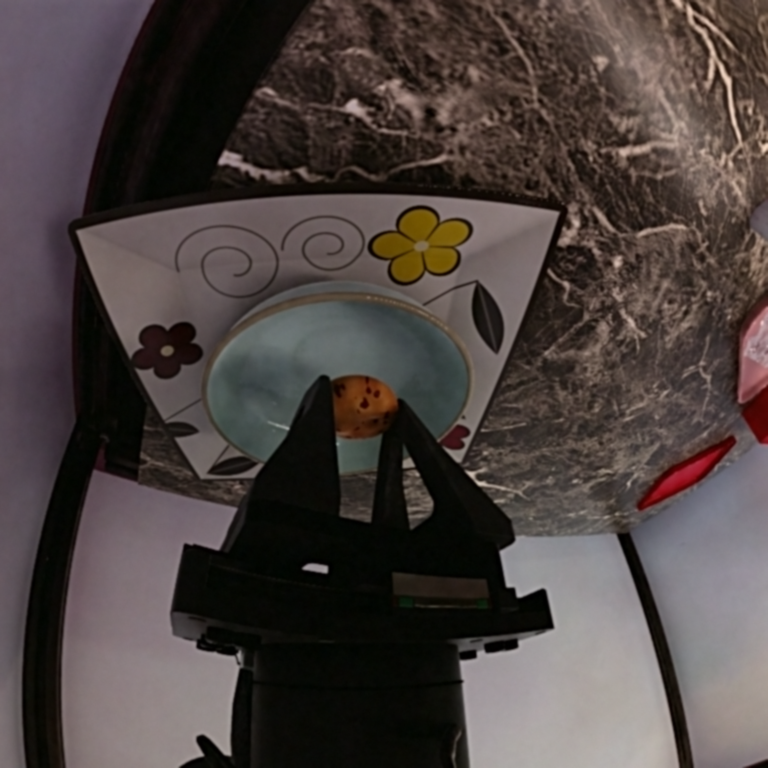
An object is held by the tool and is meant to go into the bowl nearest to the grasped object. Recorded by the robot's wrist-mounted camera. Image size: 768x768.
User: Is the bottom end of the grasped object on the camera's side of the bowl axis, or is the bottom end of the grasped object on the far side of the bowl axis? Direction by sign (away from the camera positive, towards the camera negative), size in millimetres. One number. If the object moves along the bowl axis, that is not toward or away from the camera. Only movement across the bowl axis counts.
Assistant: -7.0
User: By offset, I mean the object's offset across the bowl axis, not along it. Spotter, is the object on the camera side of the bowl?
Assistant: Yes
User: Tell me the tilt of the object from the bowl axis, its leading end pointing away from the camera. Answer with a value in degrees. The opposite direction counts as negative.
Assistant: 5
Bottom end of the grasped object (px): (355, 403)
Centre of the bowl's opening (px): (339, 411)
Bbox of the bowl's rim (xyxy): [206, 302, 468, 474]
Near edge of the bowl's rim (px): (327, 302)
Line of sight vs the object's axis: 46°
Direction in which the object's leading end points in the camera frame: [-0.04, -0.68, 0.73]
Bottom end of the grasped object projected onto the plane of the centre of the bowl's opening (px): (355, 399)
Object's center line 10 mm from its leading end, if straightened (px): (358, 422)
